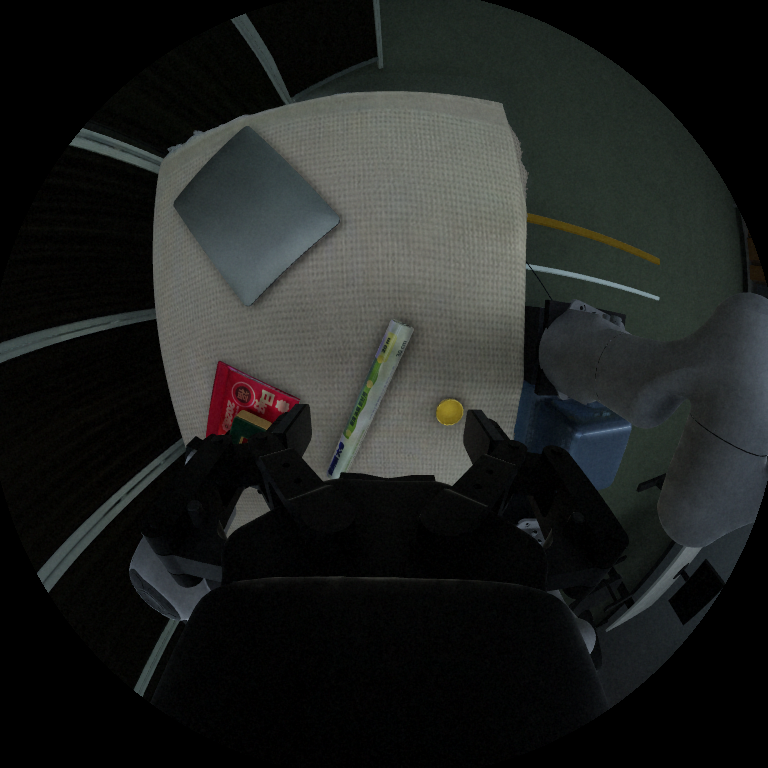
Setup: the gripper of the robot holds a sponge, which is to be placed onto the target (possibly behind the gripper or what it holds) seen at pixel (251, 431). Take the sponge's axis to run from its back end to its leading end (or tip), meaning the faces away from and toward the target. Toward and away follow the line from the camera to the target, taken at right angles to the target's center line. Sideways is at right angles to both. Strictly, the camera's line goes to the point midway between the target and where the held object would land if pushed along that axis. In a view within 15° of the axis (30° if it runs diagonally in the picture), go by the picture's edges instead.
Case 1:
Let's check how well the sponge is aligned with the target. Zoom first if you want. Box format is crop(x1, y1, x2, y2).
crop(160, 320, 400, 560)
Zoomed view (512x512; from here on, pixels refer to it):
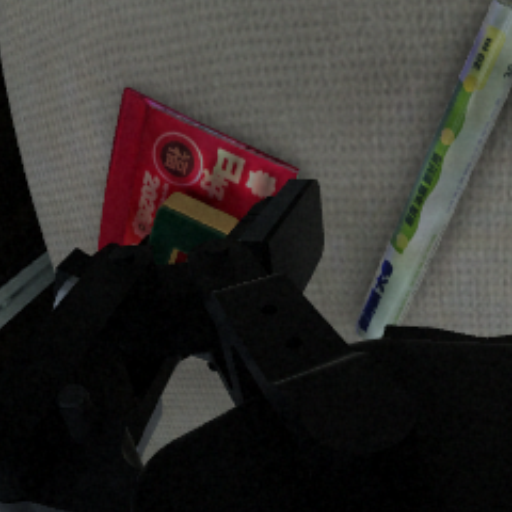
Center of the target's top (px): (194, 238)
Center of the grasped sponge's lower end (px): (192, 253)
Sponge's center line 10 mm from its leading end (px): (188, 259)
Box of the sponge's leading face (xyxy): [148, 186, 243, 313]
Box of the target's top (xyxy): [117, 102, 298, 351]
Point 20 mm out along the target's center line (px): (184, 248)
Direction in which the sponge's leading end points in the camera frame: [-0.07, -0.32, 0.95]
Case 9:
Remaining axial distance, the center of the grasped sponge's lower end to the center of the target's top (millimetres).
Hard to tell at this size: probably 4 to 60 mm. A closer look would help.
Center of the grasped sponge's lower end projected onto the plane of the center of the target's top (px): (197, 248)
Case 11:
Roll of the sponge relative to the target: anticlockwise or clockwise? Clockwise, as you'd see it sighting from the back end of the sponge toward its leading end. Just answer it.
Clockwise
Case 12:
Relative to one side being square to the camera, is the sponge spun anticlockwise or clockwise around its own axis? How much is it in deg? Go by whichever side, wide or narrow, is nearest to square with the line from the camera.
Anticlockwise, 15°
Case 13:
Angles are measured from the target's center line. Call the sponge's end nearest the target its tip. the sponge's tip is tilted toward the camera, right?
no
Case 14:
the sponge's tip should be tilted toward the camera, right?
yes
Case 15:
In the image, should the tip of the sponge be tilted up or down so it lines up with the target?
down
